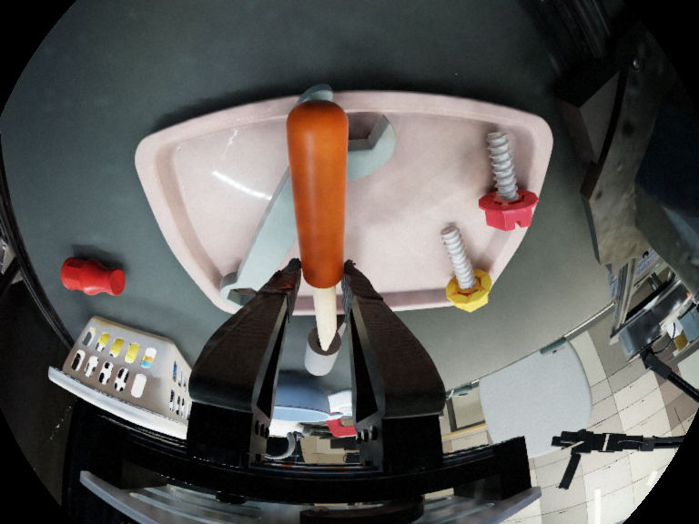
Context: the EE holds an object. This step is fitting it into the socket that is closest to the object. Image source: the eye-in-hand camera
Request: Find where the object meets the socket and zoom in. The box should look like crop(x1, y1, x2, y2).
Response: crop(290, 300, 390, 400)
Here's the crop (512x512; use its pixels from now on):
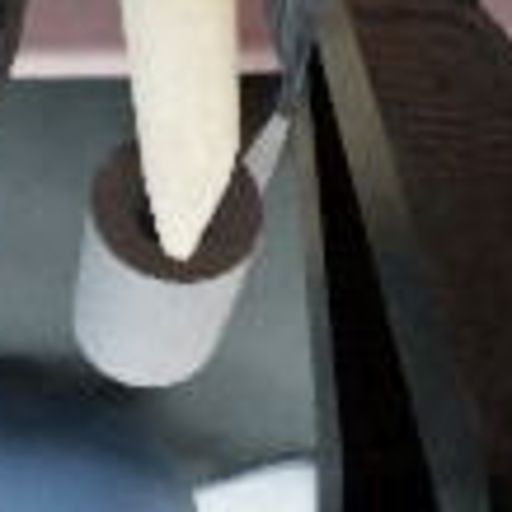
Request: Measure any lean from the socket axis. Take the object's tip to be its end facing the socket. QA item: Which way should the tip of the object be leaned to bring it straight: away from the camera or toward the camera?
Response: The tip should be leaned 3° toward the camera.
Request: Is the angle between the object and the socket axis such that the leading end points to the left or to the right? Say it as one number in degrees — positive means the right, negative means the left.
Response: 9
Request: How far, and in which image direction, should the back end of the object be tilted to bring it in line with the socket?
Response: 9° to the right
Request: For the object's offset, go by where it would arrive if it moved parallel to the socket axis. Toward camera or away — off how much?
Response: 3.2 mm toward the camera.
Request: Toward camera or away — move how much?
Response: 3.2 mm away from the camera.
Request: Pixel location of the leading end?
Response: (195, 220)
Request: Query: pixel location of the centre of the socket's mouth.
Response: (177, 205)
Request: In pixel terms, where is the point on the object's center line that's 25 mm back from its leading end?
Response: (188, 135)
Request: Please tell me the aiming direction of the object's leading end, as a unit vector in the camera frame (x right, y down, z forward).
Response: [-0.04, 0.68, 0.73]
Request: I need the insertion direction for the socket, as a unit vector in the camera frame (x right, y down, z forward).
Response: [-0.20, 0.68, 0.71]
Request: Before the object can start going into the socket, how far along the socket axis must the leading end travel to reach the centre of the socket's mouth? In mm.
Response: 3.3 mm
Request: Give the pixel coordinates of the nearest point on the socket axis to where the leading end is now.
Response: (180, 195)
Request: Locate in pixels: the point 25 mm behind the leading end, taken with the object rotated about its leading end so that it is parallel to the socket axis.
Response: (221, 135)
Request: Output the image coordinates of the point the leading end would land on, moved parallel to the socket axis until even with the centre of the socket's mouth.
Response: (192, 229)
